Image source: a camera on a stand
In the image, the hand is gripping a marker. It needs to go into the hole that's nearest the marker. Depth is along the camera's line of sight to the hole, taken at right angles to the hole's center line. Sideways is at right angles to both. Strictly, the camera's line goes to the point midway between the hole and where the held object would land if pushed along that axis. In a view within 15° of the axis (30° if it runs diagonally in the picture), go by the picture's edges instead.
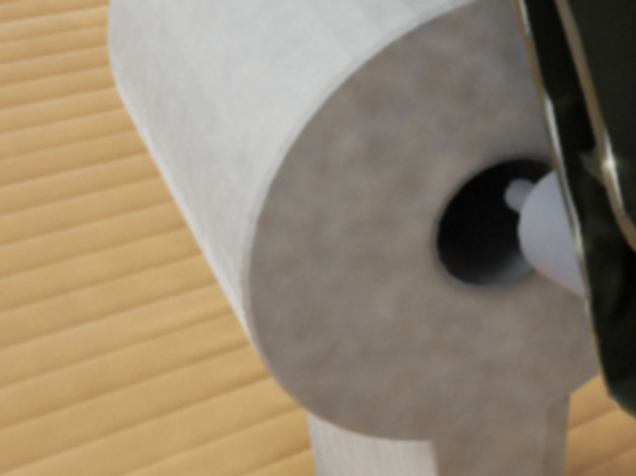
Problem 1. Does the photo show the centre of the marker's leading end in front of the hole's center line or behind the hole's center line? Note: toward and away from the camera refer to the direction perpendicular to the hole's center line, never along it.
In front
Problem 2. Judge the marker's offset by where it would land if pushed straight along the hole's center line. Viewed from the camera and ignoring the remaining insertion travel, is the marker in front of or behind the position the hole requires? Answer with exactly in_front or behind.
in_front
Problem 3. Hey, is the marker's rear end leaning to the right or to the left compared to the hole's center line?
Right
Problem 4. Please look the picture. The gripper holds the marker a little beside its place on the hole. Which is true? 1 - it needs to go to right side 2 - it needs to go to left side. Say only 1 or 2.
2
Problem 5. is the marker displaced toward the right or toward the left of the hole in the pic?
toward the right
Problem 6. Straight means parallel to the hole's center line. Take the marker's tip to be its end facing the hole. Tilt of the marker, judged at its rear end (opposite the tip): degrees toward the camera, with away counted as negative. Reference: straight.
11°
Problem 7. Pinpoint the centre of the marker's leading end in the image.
[513, 191]
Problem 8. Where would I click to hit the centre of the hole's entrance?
[504, 223]
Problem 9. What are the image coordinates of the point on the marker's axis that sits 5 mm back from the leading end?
[542, 206]
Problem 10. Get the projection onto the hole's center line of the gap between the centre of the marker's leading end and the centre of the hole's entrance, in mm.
1 mm
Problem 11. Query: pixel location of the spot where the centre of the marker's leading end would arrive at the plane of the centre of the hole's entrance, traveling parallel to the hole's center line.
[510, 187]
